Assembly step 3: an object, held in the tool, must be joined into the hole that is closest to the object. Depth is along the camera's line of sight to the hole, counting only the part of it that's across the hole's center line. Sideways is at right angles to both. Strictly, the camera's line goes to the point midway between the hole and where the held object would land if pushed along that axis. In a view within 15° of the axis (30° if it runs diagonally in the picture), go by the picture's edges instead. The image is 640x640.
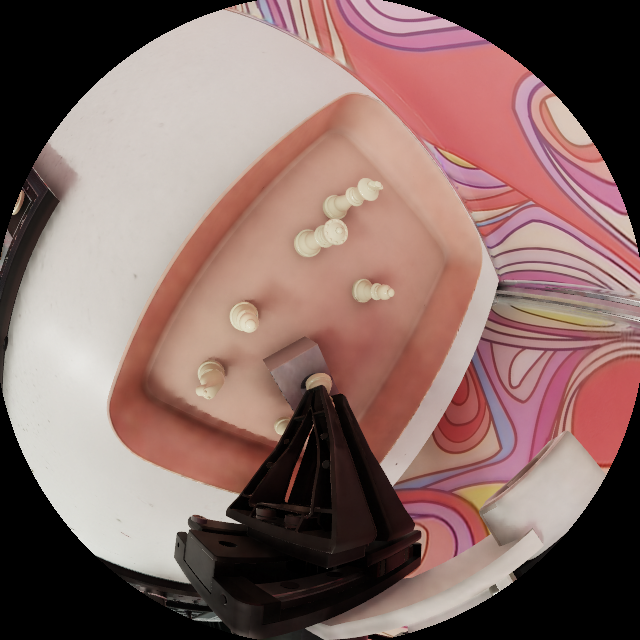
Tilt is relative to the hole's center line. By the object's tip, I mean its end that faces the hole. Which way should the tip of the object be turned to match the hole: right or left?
Left
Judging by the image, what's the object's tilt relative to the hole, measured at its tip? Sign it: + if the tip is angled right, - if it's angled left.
20°
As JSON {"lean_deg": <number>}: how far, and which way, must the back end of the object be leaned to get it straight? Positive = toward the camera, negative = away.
{"lean_deg": 9}
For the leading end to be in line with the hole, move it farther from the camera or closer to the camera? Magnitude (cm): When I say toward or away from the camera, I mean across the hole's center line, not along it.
farther, 0.33 cm
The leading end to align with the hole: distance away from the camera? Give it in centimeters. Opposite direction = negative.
0.33
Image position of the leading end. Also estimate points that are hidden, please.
[318, 382]
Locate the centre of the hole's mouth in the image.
[313, 385]
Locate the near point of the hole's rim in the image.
[305, 377]
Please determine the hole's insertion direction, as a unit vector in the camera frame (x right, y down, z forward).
[-0.42, -0.15, 0.90]
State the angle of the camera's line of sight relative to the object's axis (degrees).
47 deg
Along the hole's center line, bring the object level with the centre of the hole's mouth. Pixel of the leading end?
[314, 378]
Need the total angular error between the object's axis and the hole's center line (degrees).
22 deg
